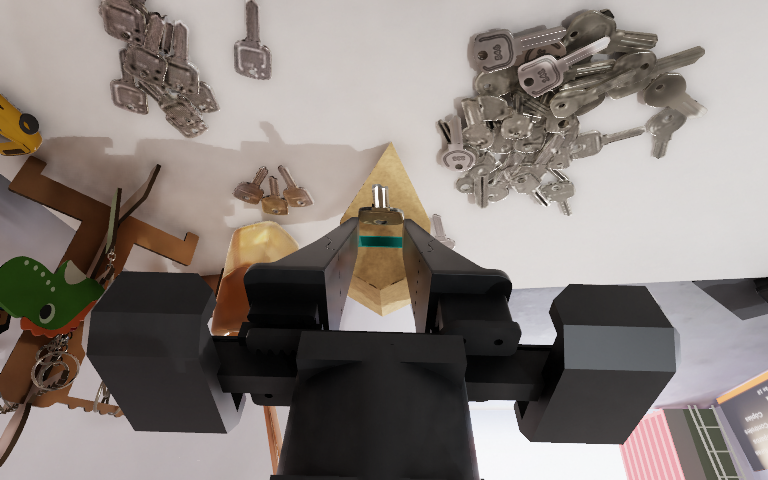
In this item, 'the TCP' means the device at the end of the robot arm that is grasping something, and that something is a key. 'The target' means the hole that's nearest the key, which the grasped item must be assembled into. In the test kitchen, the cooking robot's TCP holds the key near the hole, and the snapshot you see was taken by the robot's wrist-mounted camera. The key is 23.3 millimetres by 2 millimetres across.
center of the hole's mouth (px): [383, 241]
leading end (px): [381, 223]
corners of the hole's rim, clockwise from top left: [359, 236], [408, 237], [407, 247], [358, 245]
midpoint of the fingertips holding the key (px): [384, 223]
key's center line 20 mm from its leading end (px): [380, 209]
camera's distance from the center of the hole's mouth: 24.2 cm
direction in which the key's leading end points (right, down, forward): [0.02, 0.31, 0.95]
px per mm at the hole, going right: 1.8
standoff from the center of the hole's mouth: 0.0199 m
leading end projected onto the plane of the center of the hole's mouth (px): [383, 244]
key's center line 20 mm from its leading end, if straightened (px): [379, 199]
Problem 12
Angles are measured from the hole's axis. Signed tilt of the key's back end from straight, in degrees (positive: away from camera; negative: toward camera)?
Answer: -16.5°
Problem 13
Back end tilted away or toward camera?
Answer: toward
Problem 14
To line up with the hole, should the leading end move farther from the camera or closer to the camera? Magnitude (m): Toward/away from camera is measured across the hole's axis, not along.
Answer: 0.0021 m farther
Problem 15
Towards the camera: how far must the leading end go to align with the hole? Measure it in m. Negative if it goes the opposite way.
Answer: -0.0021
